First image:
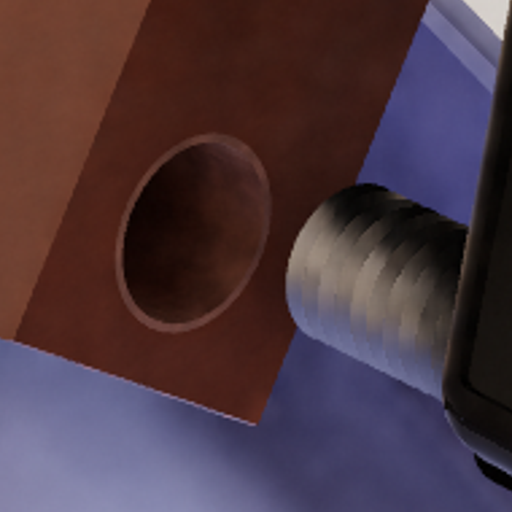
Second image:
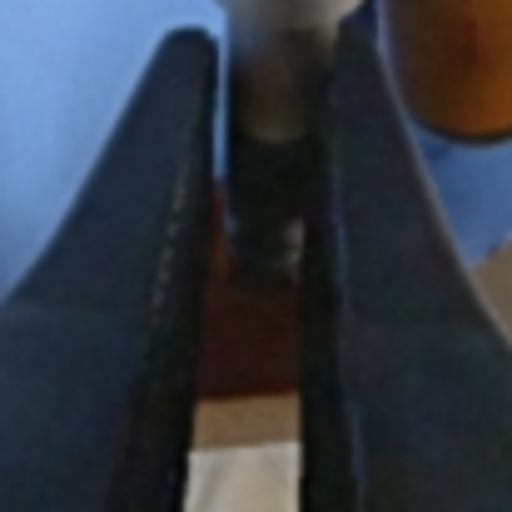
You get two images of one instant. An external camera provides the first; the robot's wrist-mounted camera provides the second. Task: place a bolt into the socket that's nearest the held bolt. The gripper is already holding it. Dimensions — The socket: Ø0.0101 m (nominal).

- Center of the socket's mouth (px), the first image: (193, 233)
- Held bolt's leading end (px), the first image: (339, 258)
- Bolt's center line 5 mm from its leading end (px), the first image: (403, 289)
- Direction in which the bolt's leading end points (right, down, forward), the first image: [-0.65, -0.31, 0.69]
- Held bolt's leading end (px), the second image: (265, 237)
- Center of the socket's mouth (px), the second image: (262, 257)
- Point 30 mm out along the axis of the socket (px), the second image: (273, 135)
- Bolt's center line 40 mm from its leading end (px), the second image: (281, 20)
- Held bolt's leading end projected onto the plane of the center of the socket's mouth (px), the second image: (262, 271)
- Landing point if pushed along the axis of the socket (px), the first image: (210, 202)

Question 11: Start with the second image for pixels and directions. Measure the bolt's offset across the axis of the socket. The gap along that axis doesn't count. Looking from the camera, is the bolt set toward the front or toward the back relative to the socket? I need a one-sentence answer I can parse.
It is set toward the front.

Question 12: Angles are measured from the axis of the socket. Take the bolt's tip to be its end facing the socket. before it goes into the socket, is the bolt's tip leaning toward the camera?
yes

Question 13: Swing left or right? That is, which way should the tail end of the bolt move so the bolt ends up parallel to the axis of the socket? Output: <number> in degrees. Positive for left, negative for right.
-0.4

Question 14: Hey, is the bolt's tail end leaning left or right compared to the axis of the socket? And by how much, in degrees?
Left, 0.4°

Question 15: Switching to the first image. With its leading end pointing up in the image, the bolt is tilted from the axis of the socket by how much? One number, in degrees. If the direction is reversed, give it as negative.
1.7
